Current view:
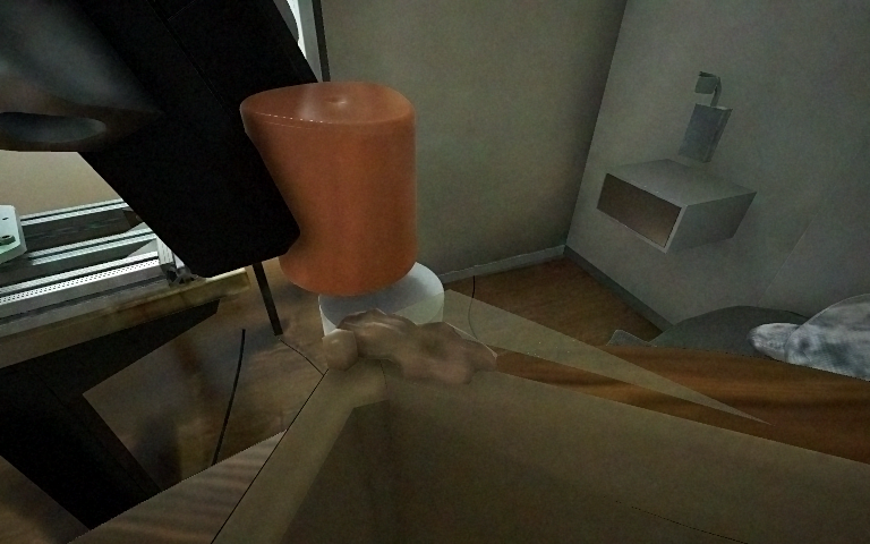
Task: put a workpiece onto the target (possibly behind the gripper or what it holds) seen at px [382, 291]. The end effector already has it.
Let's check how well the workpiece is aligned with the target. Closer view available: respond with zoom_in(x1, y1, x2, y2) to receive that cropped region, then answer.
zoom_in(120, 60, 540, 480)
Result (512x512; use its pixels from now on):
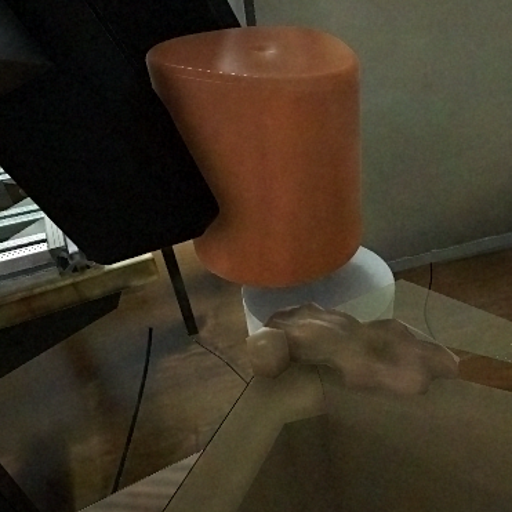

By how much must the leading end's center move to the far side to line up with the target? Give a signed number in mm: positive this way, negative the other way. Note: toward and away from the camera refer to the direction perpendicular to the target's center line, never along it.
-3.3

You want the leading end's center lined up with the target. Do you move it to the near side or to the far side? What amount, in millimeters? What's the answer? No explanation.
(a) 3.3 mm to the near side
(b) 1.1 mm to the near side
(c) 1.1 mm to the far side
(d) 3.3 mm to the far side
a

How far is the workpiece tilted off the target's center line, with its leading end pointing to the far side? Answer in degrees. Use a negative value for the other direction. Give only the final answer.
+1

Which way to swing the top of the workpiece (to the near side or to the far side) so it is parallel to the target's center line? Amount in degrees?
Far side, 1°

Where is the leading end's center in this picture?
(280, 234)

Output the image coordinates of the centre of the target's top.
(319, 281)

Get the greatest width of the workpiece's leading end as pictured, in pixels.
167 px

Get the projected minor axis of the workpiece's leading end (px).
95 px

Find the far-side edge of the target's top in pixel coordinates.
(314, 238)

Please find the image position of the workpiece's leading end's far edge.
(280, 193)

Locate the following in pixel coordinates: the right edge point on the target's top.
(394, 275)

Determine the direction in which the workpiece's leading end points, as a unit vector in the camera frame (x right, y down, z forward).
[-0.06, 0.79, 0.62]

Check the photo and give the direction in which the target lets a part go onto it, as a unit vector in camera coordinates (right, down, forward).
[-0.05, 0.79, 0.61]

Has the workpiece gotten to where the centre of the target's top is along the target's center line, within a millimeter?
No

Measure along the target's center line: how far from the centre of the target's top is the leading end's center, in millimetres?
8.4 mm

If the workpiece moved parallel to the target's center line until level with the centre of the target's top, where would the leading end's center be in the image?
(284, 272)
